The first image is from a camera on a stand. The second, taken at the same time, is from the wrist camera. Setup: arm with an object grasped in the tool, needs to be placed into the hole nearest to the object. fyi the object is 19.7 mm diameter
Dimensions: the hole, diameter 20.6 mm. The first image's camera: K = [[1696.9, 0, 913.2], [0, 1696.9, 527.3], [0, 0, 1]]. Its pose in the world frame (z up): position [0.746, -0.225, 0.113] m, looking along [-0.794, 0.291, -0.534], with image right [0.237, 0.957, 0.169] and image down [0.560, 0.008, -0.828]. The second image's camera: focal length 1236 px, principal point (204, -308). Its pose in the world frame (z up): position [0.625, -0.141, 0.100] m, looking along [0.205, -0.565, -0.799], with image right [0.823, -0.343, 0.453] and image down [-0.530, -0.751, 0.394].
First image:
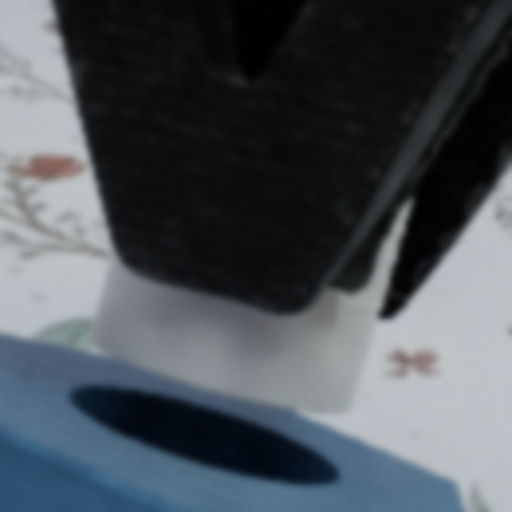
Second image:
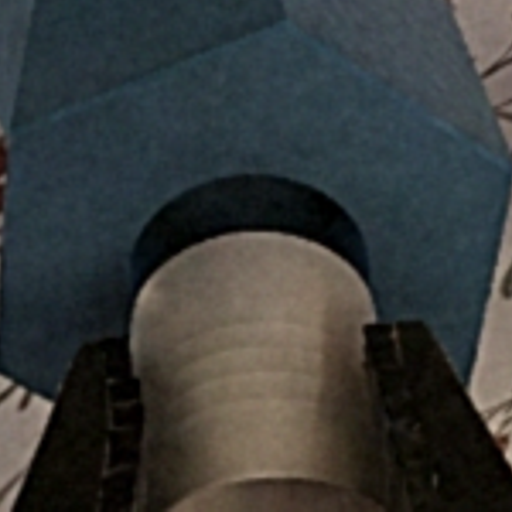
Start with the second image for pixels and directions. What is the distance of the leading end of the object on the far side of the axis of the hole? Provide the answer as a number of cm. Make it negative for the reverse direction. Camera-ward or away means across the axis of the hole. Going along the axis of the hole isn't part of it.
0.0

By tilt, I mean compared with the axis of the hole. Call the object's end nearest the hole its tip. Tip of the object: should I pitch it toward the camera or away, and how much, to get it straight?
Away, 4°

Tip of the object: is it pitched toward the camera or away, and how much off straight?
Toward, 4°
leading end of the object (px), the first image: (224, 374)
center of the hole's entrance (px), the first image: (209, 435)
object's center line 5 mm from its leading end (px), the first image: (241, 313)
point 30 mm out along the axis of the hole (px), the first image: (333, 71)
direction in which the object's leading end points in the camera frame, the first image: [-0.31, 0.94, 0.12]
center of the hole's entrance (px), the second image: (249, 276)
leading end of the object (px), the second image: (253, 325)
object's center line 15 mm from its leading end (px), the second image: (266, 504)
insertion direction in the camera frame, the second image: [-0.03, -0.29, 0.96]
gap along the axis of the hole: 0.5 cm
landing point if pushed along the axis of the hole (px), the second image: (249, 280)
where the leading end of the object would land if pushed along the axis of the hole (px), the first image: (204, 433)
